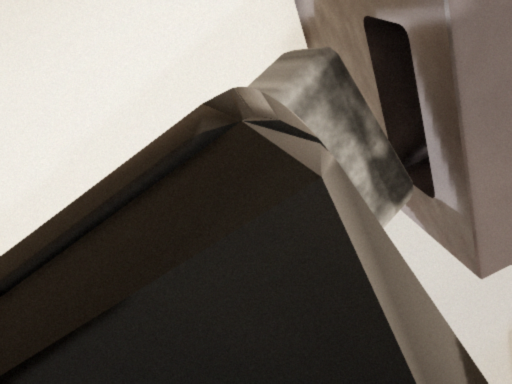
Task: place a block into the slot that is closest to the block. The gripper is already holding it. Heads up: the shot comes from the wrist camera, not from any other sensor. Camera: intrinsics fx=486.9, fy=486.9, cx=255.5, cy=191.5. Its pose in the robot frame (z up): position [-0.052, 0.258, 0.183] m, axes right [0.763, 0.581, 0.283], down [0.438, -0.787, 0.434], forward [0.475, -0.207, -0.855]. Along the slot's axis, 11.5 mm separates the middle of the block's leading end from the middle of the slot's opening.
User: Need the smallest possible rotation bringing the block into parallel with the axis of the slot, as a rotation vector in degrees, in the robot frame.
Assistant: [14, -9, -13]
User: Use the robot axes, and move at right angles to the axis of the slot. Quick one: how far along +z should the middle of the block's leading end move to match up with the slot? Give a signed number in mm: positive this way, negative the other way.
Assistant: +1.0
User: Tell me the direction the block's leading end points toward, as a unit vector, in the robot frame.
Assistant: [0.33, 0.90, -0.29]
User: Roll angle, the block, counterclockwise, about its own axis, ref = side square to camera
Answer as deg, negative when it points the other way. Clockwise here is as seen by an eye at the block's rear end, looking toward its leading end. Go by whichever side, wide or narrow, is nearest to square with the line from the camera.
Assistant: -30
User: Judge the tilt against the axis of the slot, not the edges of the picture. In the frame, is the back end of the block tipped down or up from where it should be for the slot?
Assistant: down
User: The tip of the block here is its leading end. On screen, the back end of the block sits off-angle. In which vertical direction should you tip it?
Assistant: Up
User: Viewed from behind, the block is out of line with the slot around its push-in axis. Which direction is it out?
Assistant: Counterclockwise
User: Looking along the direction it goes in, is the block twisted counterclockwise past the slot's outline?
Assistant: Yes.
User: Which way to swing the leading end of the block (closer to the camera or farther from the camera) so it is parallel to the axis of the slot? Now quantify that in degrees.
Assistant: 9° closer
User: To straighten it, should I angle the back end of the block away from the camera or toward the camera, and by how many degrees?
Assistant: Away from the camera, 9 degrees
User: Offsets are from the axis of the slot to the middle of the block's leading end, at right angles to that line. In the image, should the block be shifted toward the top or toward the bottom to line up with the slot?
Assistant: Toward the bottom
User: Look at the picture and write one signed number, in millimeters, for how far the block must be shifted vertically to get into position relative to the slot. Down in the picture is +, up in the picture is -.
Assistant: +2.6 mm
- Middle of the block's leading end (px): (356, 119)
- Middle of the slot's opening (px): (399, 110)
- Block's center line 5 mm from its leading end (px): (343, 132)
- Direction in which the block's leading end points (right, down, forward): [0.69, -0.69, 0.22]
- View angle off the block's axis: 63°
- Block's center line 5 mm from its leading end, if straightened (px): (339, 127)
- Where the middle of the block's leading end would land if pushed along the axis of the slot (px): (396, 101)
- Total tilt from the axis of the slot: 21°
